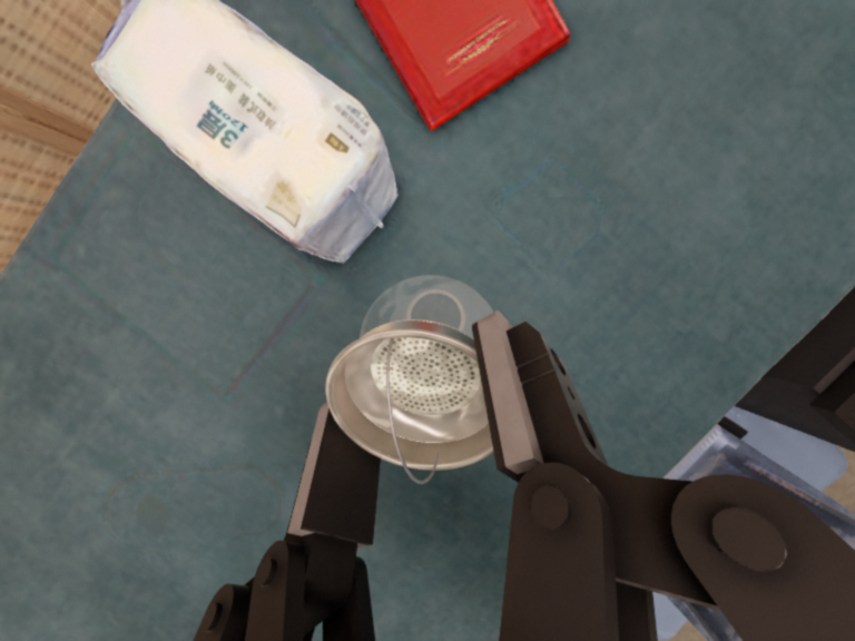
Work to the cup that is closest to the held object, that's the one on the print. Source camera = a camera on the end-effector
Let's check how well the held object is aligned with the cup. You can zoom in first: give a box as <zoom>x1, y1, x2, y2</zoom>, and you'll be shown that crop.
<zoom>210, 180, 520, 490</zoom>
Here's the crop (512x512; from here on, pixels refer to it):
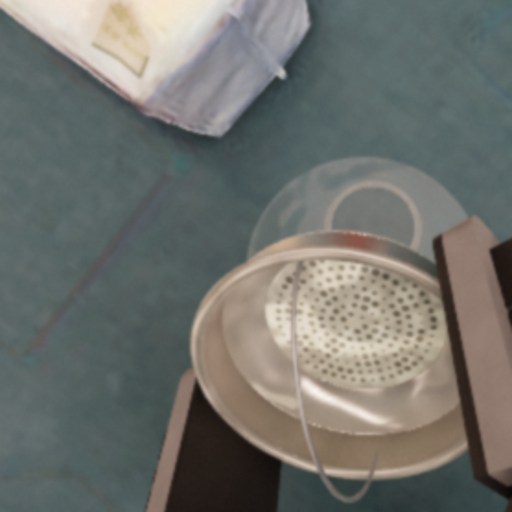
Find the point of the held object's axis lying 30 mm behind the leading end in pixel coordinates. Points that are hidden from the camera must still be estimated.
(321, 461)
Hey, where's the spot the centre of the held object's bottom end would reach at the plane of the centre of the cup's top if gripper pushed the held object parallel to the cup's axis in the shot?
(362, 278)
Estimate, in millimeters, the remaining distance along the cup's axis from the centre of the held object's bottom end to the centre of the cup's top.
Hard to tell from nearly end-on: about 33 to 49 mm. A look from the side would settle it.
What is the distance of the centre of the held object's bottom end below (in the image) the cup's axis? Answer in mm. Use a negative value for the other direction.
0.5
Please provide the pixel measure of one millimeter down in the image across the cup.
3.6
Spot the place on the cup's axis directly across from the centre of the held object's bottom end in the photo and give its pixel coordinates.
(355, 319)
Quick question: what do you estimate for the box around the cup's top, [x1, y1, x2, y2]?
[245, 156, 484, 392]
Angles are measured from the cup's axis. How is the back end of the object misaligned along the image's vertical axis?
Tilted down
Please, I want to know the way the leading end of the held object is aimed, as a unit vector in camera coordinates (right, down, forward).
[0.14, -0.51, 0.85]
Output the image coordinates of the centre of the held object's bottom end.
(354, 321)
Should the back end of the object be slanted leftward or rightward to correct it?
It should be slanted rightward.
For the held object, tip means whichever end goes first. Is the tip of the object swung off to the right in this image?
Yes.
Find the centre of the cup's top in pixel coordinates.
(363, 277)
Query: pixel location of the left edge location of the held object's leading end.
(253, 313)
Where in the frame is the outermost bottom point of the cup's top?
(363, 393)
